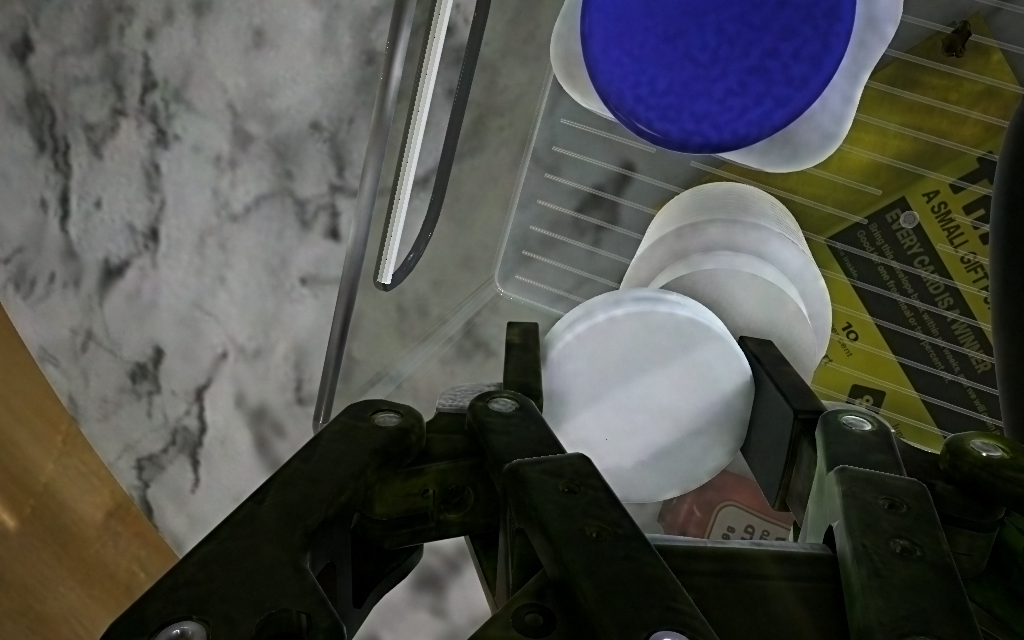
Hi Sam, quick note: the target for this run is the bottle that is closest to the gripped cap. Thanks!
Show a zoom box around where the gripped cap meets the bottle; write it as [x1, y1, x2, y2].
[340, 0, 940, 600]
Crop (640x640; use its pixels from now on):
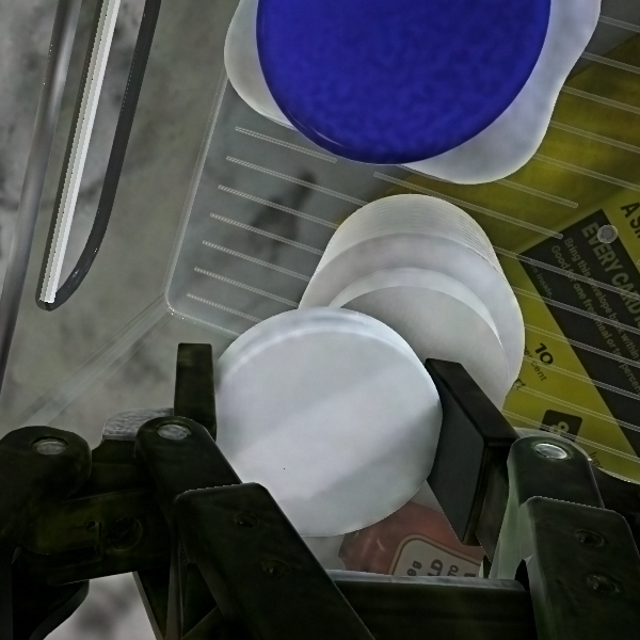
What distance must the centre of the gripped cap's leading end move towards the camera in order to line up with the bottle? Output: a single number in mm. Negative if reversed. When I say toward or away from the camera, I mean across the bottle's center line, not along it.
7
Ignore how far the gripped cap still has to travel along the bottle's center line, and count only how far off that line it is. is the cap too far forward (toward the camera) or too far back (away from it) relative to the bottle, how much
too far back, 7 mm
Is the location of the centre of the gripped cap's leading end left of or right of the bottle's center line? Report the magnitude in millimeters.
17 mm left
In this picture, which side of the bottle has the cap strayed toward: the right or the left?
It has strayed toward the left.
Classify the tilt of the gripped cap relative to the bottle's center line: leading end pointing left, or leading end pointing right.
Left
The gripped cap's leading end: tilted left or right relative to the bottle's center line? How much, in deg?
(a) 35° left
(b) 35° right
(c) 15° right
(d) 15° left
d
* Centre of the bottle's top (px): [403, 380]
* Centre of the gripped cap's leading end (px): [314, 411]
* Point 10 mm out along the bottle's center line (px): [402, 398]
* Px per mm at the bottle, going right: 5.0
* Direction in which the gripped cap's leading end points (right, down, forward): [0.00, -0.39, 0.92]
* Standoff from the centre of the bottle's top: 8 mm
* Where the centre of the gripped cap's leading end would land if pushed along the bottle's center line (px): [318, 396]
